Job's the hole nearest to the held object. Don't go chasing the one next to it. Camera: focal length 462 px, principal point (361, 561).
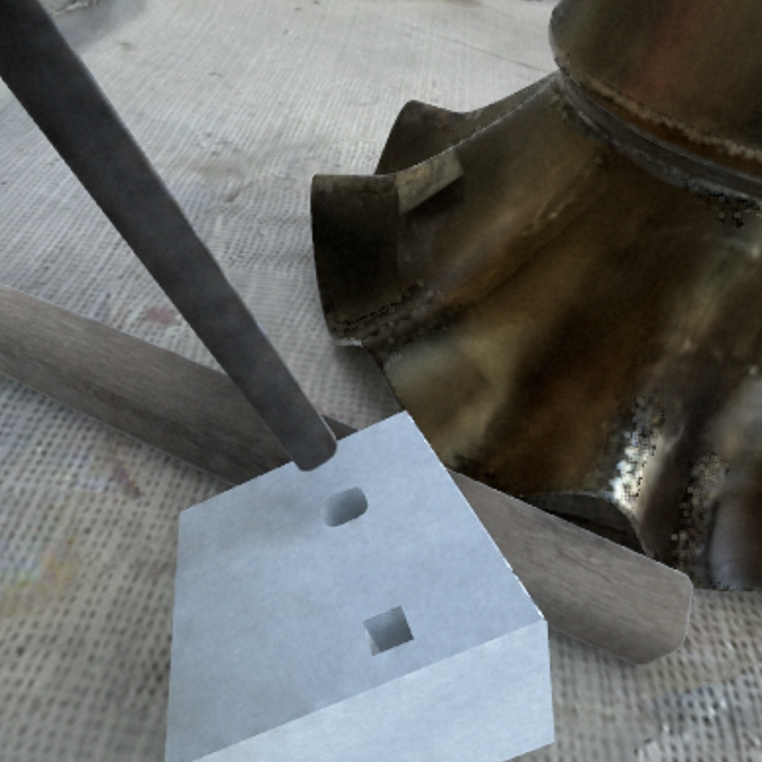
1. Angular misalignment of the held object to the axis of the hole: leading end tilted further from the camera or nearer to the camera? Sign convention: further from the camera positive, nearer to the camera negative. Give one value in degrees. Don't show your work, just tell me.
-11.8

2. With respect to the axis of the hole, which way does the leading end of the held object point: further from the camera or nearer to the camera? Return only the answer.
Nearer

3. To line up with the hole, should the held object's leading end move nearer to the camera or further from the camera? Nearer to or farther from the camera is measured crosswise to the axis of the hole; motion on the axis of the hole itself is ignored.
Further

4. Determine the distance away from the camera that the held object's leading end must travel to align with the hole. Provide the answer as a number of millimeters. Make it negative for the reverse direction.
2.0

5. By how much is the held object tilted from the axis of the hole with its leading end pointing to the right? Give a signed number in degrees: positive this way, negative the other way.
9.0

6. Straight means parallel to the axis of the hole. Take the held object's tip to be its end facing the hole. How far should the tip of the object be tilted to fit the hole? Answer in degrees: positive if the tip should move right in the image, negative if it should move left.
-9.0°

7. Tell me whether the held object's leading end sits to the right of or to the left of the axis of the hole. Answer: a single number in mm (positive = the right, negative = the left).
0.2
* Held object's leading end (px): (320, 457)
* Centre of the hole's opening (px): (343, 506)
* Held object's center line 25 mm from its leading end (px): (209, 302)
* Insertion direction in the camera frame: [0.32, 0.62, 0.72]
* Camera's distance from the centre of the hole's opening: 8.3 cm
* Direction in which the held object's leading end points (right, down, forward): [0.51, 0.66, 0.55]
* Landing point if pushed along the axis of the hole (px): (347, 512)
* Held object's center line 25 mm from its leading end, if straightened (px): (238, 291)
